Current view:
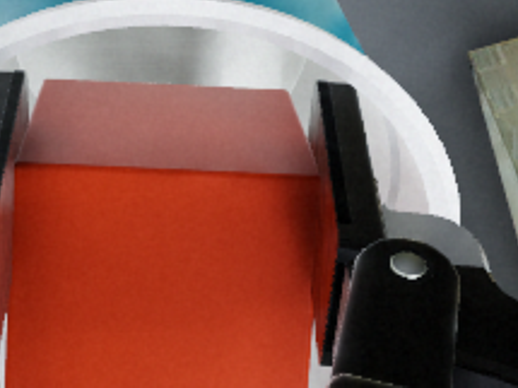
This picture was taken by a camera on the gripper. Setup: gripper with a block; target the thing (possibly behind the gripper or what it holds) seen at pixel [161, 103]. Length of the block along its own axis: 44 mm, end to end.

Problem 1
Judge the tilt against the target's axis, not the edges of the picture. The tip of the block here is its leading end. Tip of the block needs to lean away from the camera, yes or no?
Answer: No
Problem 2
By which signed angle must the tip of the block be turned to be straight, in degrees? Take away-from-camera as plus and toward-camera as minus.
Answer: -20°
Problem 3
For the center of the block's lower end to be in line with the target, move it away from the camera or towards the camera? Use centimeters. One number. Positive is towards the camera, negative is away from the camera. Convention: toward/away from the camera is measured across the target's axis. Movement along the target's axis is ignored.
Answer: 0.16
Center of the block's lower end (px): [160, 200]
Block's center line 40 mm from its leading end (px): [160, 306]
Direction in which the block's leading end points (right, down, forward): [-0.02, -0.14, 0.99]
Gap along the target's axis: 2.62 cm
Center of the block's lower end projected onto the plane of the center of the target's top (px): [160, 110]
